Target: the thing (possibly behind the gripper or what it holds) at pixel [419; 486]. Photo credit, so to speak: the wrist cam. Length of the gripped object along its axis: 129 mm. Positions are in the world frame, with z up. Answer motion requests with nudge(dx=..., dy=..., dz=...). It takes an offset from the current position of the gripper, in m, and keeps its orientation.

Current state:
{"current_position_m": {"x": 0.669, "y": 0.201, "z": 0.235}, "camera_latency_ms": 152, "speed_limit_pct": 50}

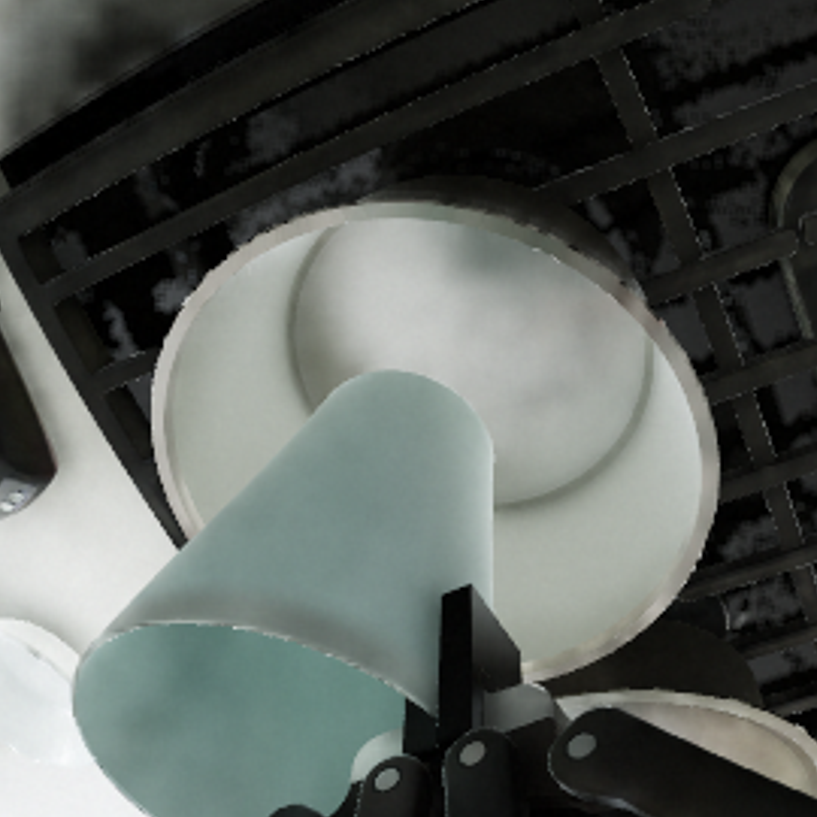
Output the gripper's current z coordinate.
0.235 m

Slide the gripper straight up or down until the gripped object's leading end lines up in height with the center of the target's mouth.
nudge(dx=0.000, dy=0.000, dz=-0.003)
